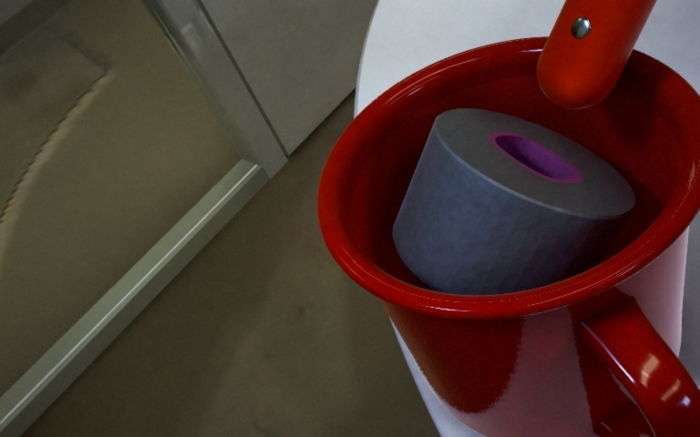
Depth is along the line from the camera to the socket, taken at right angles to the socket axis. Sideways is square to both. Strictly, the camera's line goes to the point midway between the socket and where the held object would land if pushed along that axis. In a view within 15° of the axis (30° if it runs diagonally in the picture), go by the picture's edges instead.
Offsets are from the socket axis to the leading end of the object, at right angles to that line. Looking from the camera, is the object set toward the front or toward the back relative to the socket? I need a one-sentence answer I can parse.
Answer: It is set toward the front.
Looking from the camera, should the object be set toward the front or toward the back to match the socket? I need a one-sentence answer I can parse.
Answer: It should be set toward the back.
